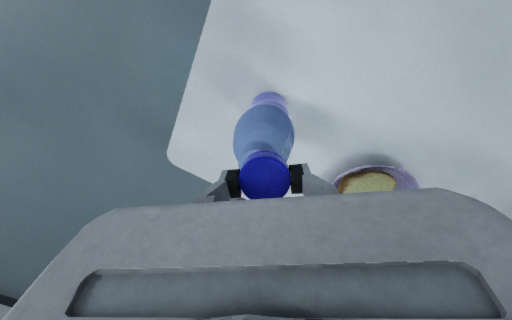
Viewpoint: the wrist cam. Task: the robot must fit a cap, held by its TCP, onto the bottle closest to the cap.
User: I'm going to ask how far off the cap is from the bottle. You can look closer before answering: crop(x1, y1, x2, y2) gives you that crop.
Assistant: crop(230, 120, 330, 220)
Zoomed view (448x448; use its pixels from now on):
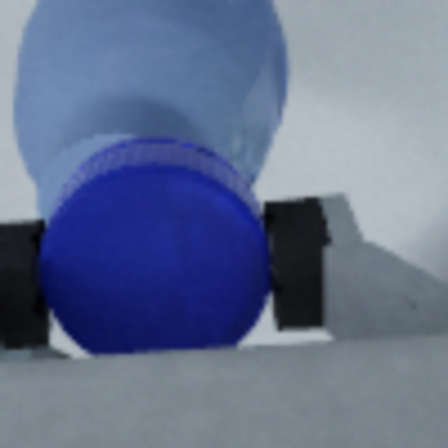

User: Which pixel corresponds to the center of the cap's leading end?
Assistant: (156, 236)

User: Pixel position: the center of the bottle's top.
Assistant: (124, 213)

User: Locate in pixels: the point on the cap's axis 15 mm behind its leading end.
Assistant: (153, 268)

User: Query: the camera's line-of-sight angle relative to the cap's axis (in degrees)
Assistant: 21.9 degrees

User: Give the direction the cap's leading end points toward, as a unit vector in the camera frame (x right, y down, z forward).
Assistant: [0.08, -0.30, 0.95]

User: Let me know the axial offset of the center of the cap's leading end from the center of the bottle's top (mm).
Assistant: 4.3 mm

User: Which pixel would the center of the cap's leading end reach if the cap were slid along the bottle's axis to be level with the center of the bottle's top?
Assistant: (158, 224)

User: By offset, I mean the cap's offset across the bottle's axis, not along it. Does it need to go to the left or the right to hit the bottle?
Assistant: left

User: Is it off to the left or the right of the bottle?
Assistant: right

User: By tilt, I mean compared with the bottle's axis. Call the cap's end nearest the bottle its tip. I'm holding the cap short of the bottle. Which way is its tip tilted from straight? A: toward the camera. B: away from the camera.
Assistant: B

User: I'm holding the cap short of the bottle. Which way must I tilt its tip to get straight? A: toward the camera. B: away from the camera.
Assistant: A

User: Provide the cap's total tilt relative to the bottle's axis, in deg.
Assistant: 10.6 degrees

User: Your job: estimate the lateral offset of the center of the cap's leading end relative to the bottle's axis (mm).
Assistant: 7.0 mm
